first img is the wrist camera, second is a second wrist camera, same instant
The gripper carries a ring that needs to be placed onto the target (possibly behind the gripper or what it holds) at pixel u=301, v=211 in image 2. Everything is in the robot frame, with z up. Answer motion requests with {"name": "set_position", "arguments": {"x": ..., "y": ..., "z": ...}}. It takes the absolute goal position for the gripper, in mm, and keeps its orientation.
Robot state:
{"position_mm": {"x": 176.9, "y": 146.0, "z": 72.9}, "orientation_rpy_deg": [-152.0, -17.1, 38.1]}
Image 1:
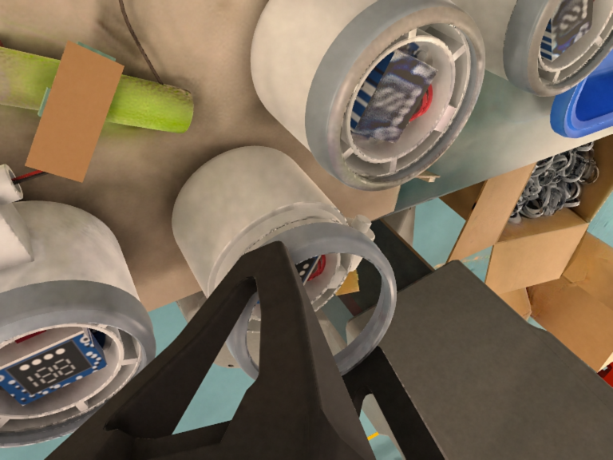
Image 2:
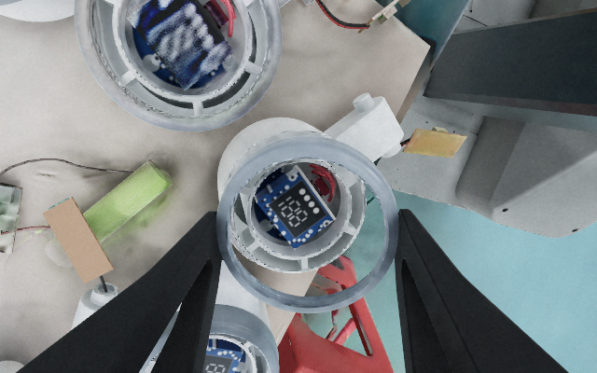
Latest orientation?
[-152.0, -17.1, 38.1]

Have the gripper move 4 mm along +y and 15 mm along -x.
{"name": "set_position", "arguments": {"x": 161.9, "y": 150.0, "z": 72.9}}
